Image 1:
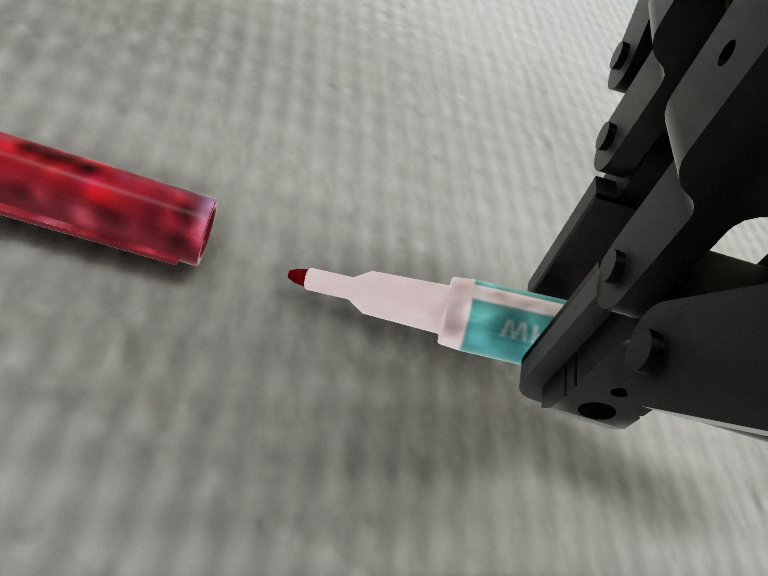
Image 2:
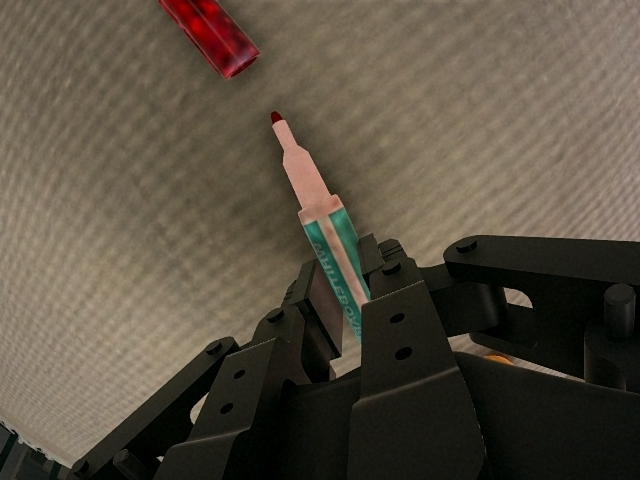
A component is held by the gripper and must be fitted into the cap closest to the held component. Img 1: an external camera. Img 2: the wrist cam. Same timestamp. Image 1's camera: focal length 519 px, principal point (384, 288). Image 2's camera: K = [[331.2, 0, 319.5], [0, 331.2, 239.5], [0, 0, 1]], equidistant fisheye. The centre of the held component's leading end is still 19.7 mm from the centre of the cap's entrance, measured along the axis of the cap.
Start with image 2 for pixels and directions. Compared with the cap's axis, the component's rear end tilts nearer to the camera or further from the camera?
Nearer
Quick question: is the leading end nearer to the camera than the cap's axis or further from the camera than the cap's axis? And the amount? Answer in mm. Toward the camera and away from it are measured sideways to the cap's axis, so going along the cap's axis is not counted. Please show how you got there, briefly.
Image 2: leading end at (273, 112), cap at (244, 66)
Image 1: leading end at (289, 274), cap at (207, 232)
Let g be the gap along the axis, d the offset away from image 2's camera, and s the offset to the right in image 2
s ≈ -1.9 mm
In image 2 it looks 20.0 mm out along the axis: 0.99 g + 0.14 d = 20.0
In image 1 it looks 3.6 mm across the axis (down is positive): 0.7 d - 0.71 s = 3.6
Solving: g = 19.7 mm, d = 3.2 mm
Answer: 3.2 mm further
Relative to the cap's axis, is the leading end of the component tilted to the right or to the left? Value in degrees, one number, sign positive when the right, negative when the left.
+11
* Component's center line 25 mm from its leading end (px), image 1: (393, 298)
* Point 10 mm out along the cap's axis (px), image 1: (252, 246)
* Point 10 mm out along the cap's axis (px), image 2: (261, 88)
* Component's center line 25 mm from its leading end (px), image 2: (302, 172)
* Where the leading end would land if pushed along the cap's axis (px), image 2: (240, 71)
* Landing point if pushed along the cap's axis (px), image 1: (203, 248)
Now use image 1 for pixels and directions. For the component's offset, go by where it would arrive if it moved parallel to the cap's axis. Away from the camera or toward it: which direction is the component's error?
Away from the camera.
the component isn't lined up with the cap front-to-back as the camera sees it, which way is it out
back, away from the camera
